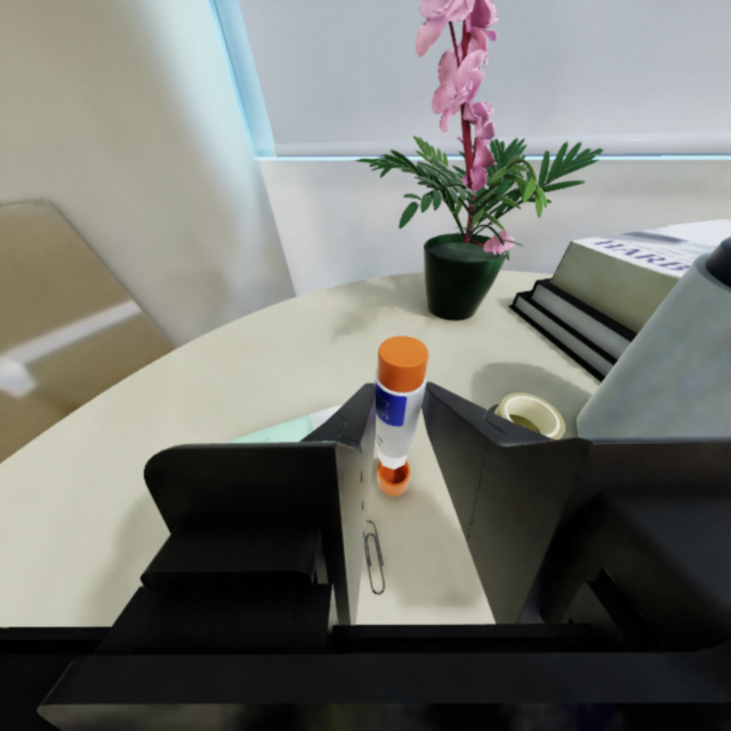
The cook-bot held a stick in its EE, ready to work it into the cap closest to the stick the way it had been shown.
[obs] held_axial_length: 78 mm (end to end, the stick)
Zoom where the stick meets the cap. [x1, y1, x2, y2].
[330, 380, 470, 520]
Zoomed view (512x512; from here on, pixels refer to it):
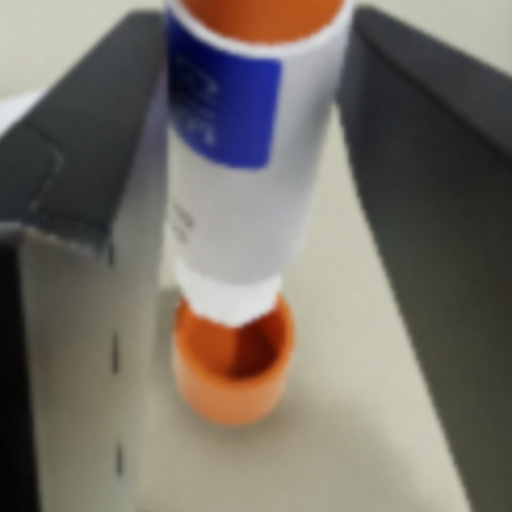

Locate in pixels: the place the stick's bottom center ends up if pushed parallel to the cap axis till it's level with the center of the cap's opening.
(223, 339)

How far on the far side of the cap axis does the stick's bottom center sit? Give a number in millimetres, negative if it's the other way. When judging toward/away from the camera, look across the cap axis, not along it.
-2.4

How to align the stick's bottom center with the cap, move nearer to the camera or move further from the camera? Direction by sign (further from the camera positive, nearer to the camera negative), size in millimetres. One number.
2.4

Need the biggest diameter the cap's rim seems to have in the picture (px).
107 px

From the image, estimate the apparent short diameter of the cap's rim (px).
99 px

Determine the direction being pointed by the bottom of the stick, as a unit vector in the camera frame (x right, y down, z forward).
[0.02, 0.73, 0.68]

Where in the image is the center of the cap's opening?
(233, 327)

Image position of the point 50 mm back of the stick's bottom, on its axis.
(250, 70)

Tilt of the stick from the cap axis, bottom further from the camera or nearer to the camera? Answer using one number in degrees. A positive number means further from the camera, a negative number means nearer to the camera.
-2

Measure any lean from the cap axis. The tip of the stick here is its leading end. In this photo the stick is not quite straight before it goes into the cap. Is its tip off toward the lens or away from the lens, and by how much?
Toward the lens, 2°

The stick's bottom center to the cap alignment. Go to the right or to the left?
Right

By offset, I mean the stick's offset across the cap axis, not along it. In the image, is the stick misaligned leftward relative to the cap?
Yes

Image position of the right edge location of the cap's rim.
(286, 335)

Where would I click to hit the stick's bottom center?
(229, 274)
